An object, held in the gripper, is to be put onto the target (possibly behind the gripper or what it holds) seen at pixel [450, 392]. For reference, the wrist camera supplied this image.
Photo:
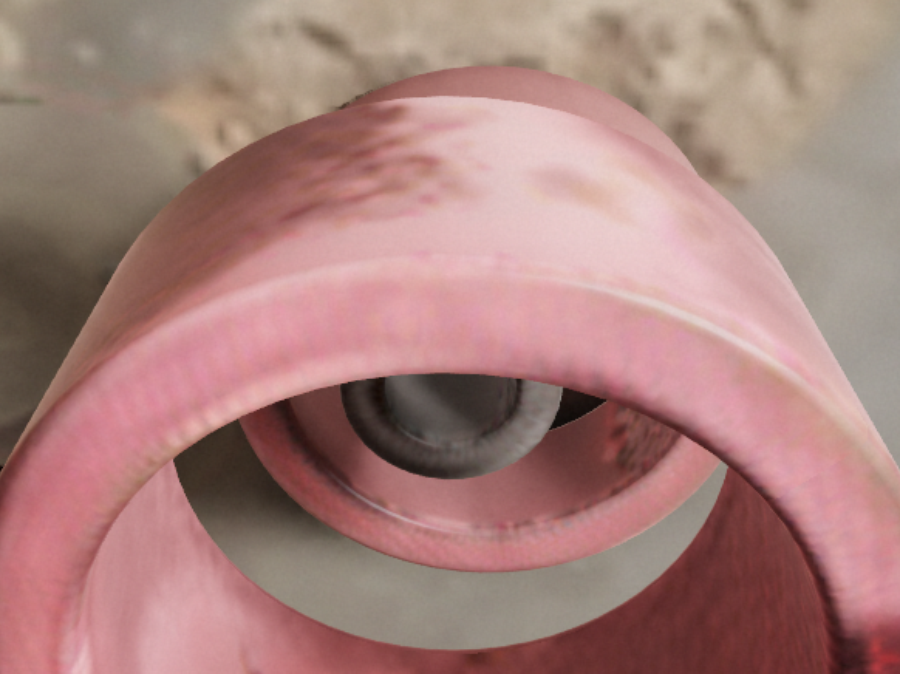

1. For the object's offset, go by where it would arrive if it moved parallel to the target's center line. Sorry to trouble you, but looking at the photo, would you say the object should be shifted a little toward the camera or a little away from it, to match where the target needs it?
away
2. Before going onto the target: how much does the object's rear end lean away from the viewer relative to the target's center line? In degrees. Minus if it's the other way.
-1
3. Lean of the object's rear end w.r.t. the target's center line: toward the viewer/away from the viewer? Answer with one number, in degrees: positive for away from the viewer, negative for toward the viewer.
-1
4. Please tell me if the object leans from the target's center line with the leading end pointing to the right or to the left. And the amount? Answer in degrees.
Right, 1°
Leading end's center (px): (448, 432)
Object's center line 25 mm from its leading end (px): (447, 651)
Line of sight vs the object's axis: 38°
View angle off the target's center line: 37°
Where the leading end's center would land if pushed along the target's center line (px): (445, 279)
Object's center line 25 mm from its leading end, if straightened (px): (451, 654)
